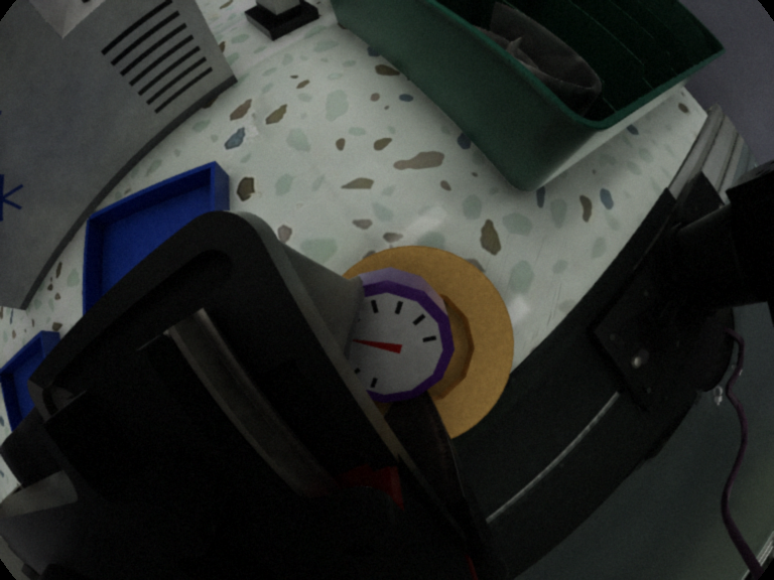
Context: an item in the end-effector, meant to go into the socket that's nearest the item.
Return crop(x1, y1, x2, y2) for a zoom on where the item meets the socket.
crop(210, 200, 530, 520)
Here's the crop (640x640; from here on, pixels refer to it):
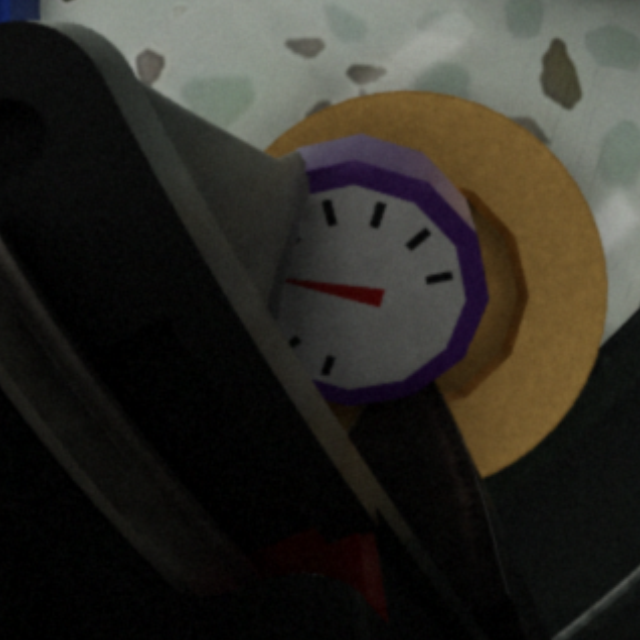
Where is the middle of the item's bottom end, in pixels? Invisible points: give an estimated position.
(357, 250)
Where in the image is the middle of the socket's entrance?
(411, 293)
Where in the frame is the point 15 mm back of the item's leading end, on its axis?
(353, 282)
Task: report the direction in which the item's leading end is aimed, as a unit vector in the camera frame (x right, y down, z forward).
[0.06, -0.28, 0.96]
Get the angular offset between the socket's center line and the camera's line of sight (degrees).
5
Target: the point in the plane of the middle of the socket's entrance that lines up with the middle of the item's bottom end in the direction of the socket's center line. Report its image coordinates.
(357, 253)
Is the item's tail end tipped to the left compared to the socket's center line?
Yes
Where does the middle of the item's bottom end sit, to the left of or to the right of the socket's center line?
Left
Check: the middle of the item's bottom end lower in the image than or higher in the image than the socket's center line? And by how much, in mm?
8.7 mm higher
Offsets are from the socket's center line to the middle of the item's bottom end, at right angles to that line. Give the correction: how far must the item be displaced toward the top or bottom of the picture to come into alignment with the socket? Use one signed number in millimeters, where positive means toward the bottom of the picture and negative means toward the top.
+8.7 mm
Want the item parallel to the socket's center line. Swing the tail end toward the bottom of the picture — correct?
No
